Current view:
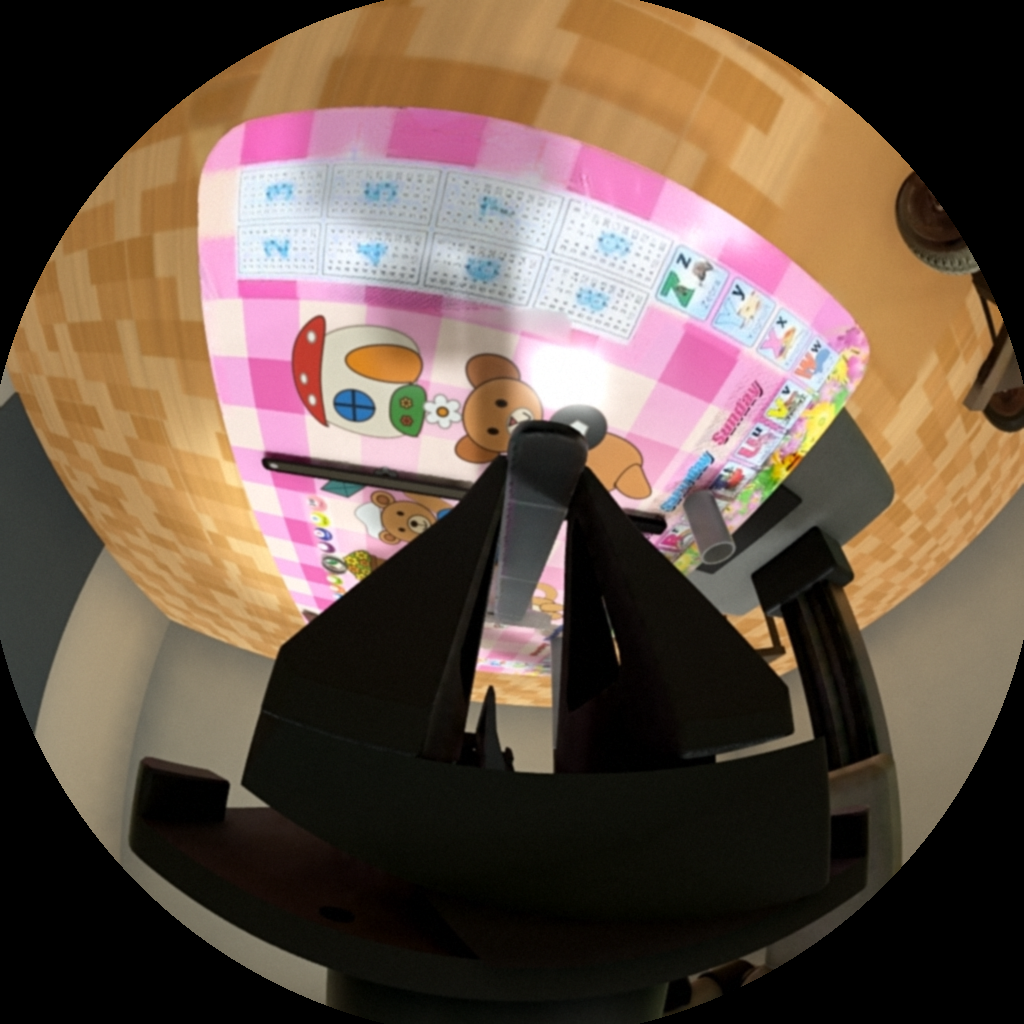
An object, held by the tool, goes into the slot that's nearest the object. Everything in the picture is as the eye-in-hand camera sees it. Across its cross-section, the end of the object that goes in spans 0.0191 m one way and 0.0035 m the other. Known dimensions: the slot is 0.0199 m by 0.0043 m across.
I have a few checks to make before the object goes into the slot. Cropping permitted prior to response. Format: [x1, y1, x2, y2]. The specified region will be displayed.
[460, 570, 570, 680]
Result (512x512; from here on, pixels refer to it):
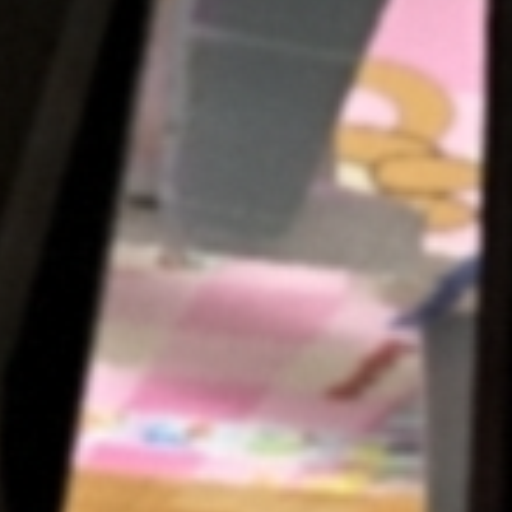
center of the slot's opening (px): [190, 216]
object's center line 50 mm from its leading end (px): [245, 128]
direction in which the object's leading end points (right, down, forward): [-0.07, 0.50, 0.86]
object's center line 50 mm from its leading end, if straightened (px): [310, 268]
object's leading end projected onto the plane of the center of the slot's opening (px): [219, 225]
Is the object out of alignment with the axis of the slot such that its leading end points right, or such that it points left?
right
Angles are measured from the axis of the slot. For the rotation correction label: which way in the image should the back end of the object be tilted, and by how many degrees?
Right, 8°
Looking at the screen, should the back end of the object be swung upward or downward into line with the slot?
downward
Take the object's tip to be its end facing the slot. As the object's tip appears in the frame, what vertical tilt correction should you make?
Tip tilted up
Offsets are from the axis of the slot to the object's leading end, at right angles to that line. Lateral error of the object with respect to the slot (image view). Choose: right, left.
Right
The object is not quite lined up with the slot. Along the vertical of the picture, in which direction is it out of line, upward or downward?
Downward
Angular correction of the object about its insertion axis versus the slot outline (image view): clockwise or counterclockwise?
counterclockwise
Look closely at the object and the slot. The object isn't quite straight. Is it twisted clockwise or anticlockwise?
clockwise
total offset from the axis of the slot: 4.5 mm
